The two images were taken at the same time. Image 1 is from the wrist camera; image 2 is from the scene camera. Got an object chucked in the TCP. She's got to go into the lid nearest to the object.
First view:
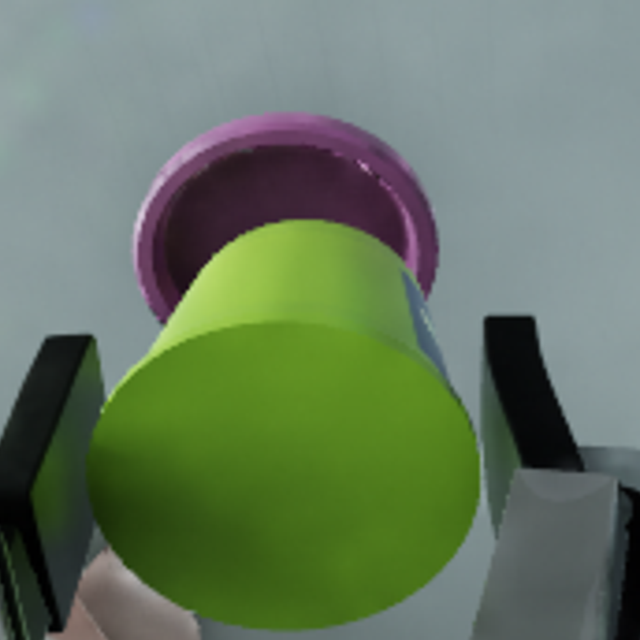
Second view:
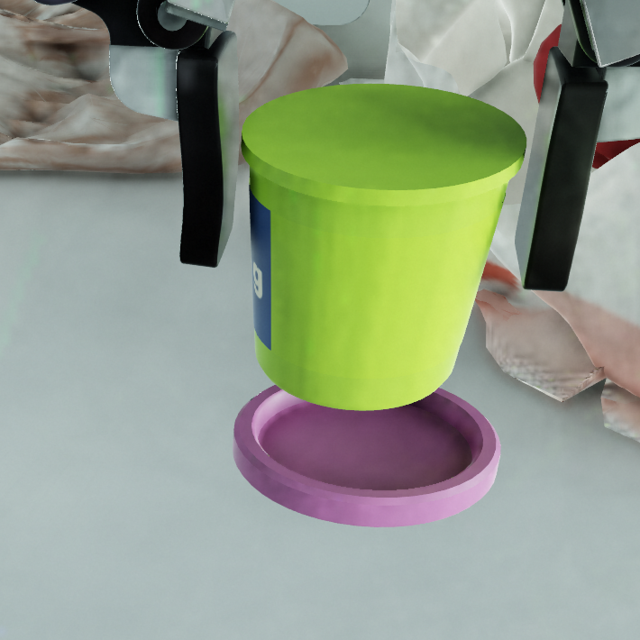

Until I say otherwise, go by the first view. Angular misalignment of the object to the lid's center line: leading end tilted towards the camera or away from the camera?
away

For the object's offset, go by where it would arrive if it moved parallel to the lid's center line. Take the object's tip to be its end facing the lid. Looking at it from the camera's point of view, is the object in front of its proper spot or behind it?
behind

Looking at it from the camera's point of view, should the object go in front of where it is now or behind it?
front

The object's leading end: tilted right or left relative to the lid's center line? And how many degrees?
right, 0.8°
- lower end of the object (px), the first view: (306, 323)
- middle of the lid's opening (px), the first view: (284, 260)
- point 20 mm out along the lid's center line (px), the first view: (280, 322)
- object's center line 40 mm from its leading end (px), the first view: (298, 458)
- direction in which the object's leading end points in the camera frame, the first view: [0.00, -0.31, 0.95]
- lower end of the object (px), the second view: (353, 357)
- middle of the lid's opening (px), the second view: (365, 429)
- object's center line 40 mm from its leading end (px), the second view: (368, 166)
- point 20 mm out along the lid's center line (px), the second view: (373, 337)
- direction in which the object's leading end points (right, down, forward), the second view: [0.03, 0.82, 0.57]
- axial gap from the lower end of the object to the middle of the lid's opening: 13.1 mm
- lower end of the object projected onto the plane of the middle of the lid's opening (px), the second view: (348, 415)
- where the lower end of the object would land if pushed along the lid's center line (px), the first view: (307, 283)
